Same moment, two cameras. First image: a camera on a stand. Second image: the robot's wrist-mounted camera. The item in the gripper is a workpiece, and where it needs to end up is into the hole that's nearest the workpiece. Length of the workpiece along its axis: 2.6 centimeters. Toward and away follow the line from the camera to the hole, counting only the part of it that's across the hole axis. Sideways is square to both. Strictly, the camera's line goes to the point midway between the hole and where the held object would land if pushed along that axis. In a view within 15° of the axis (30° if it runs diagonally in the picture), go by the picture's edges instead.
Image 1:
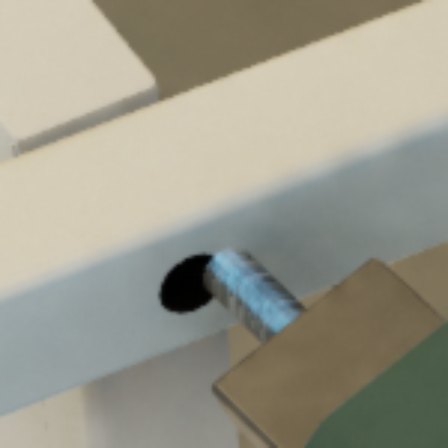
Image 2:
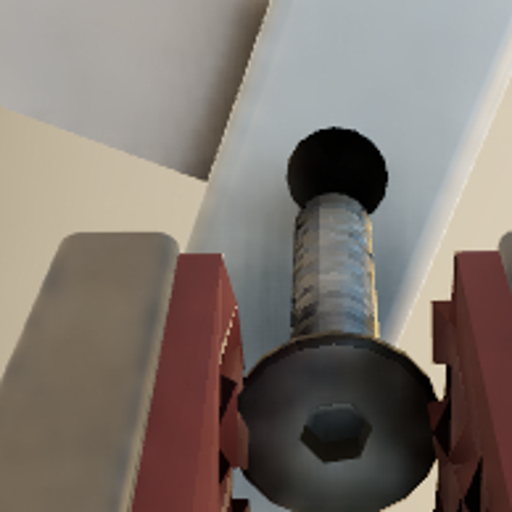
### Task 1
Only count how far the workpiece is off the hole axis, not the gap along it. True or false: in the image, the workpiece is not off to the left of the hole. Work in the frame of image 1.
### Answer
True
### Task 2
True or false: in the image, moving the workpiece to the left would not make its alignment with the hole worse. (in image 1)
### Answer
True
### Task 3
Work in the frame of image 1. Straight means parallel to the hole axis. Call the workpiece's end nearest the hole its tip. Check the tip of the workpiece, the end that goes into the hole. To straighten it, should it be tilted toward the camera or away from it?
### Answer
Toward the camera
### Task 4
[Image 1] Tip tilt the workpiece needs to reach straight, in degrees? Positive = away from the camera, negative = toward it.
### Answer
-7°
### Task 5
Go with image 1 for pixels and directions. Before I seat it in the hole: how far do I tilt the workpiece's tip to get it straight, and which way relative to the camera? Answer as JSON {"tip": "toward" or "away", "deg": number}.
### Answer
{"tip": "toward", "deg": 7}
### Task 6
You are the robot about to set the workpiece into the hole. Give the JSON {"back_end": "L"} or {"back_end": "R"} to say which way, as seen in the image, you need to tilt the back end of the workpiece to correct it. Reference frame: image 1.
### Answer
{"back_end": "L"}
